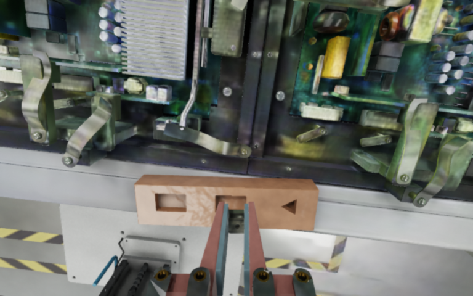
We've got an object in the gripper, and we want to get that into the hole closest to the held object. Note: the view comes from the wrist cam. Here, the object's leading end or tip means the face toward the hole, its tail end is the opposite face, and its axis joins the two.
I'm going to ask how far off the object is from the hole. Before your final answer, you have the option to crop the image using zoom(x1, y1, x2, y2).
zoom(190, 130, 290, 230)
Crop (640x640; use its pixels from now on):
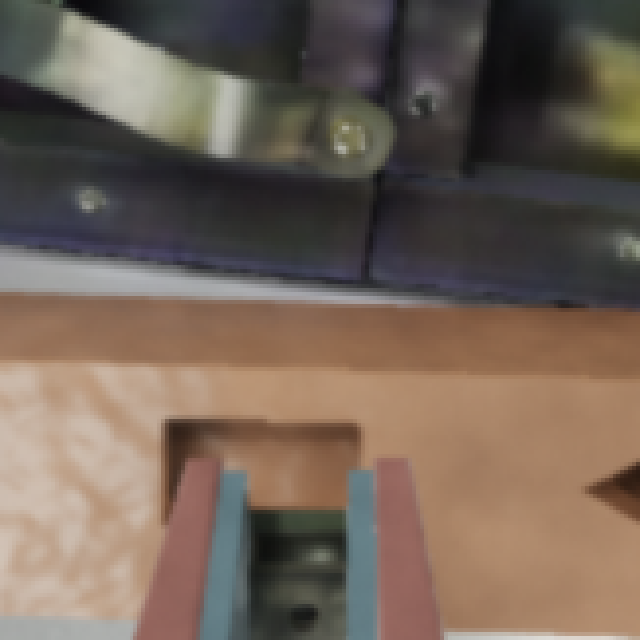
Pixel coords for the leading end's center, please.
[285, 554]
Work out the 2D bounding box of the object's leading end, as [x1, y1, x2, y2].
[191, 508, 378, 600]
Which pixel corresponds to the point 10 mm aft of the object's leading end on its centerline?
[282, 601]
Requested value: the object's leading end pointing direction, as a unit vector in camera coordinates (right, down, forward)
[0.03, -0.28, 0.96]
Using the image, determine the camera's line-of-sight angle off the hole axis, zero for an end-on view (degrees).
30.3 degrees
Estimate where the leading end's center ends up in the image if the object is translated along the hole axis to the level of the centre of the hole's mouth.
[292, 432]
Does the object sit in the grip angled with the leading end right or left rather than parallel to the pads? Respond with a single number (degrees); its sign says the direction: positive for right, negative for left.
-0.1
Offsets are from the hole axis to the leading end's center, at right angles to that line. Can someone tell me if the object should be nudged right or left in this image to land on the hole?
It should be nudged left.
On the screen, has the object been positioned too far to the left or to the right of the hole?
It has been positioned too far to the right.
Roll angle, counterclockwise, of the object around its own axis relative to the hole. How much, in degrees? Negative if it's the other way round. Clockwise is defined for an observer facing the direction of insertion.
2.9
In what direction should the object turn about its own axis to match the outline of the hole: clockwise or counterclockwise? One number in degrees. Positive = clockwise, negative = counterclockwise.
2.9
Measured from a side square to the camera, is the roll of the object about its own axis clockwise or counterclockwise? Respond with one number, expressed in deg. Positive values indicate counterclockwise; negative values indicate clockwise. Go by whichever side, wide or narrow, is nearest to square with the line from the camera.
5.5
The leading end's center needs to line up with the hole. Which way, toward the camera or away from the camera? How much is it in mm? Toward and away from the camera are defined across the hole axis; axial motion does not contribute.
away, 7.8 mm
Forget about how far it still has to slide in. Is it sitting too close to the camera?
Yes
